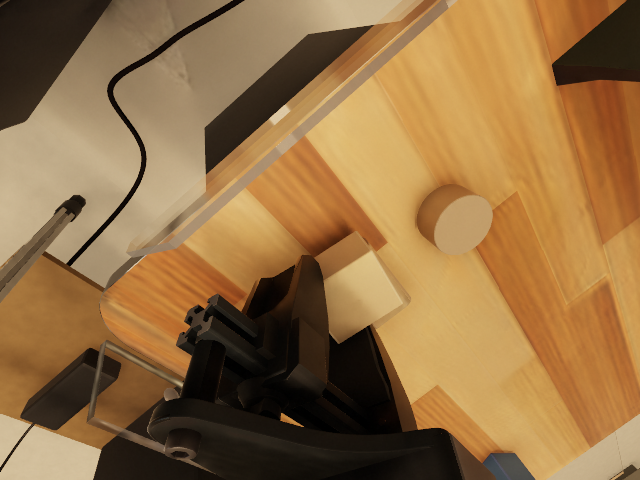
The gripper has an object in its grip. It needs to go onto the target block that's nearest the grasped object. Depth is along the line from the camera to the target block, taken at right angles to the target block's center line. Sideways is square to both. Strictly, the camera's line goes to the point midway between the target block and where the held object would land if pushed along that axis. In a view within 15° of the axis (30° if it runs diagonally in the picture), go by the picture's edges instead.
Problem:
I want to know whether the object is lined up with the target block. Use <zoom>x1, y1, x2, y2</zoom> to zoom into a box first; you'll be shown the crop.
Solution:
<zoom>190, 120, 470, 400</zoom>
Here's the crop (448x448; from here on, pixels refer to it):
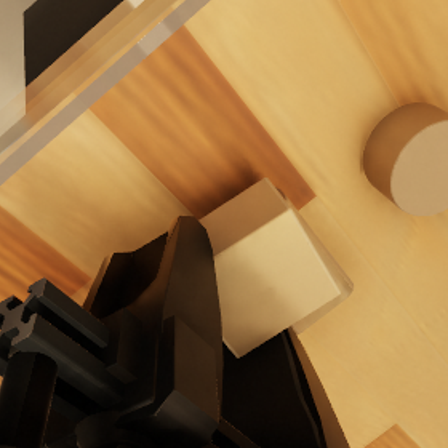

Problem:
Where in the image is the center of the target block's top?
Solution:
(292, 277)

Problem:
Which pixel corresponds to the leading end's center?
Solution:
(240, 248)

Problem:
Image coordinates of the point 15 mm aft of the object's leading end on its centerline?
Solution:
(260, 284)

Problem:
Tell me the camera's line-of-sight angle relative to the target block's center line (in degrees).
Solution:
43 deg

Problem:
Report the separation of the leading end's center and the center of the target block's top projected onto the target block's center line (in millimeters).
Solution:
2 mm

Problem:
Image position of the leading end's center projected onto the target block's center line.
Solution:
(295, 281)

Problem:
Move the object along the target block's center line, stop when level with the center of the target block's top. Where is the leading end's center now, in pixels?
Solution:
(237, 243)

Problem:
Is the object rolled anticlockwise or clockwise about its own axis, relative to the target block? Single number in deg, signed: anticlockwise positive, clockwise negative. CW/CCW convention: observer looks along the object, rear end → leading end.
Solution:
-6

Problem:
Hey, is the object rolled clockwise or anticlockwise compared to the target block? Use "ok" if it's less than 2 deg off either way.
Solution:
clockwise

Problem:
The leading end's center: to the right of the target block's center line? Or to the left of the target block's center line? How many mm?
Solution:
left, 7 mm

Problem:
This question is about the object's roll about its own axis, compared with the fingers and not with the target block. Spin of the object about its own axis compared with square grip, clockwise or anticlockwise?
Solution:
clockwise

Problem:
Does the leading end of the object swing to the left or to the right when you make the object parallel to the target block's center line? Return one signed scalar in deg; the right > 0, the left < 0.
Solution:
-1

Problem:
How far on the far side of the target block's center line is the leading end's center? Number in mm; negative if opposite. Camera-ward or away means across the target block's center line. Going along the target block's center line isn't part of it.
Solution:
-19

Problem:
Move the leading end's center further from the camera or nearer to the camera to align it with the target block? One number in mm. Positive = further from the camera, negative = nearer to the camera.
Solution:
19
